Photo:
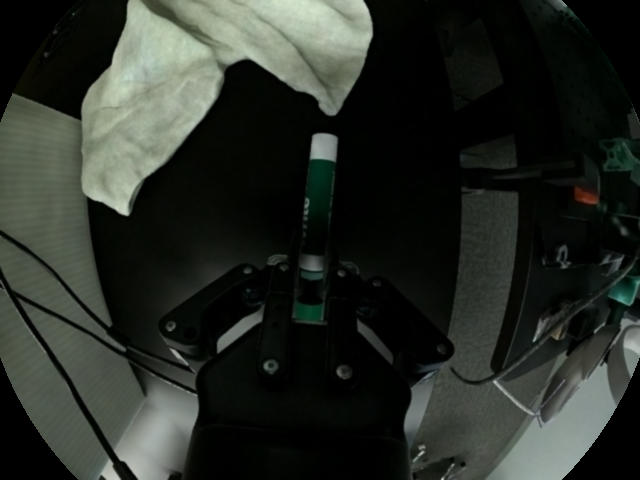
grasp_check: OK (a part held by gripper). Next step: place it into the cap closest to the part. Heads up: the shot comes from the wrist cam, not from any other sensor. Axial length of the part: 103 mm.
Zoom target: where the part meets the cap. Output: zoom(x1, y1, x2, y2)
zoom(230, 190, 390, 350)
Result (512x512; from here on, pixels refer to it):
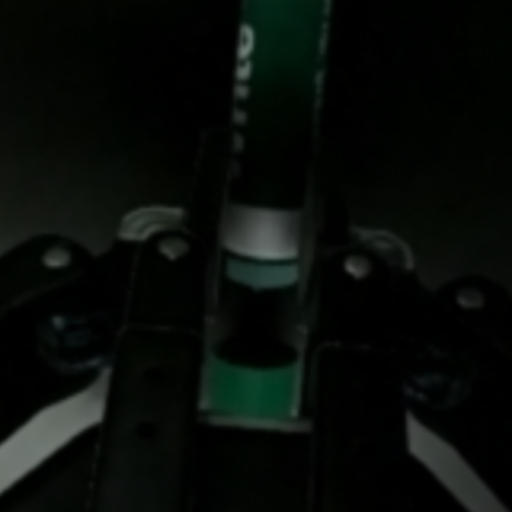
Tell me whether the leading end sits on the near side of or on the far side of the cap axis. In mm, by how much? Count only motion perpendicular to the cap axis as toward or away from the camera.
near side, 0.9 mm
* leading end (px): x=259, y=290
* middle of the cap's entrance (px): x=255, y=351
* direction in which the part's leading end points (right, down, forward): [-0.10, 0.98, 0.14]
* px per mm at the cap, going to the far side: 1.7
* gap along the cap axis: 15.4 mm
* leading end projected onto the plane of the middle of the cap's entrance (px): x=254, y=353
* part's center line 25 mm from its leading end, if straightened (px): x=268, y=182
